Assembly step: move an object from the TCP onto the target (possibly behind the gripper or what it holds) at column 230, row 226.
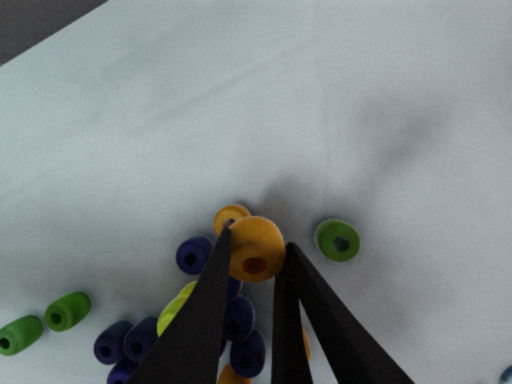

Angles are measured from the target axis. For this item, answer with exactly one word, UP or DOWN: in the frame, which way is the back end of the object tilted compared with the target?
DOWN
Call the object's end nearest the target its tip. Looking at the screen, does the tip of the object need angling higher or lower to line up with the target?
Lower
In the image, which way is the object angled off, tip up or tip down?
Tip up
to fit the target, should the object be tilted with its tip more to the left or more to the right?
right
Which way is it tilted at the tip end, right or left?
left
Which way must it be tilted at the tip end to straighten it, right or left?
right
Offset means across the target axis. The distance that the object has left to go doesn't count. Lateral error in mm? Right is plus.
20.4 mm
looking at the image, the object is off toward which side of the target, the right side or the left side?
the right side
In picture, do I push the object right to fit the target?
No
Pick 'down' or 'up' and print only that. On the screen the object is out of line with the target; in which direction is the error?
up
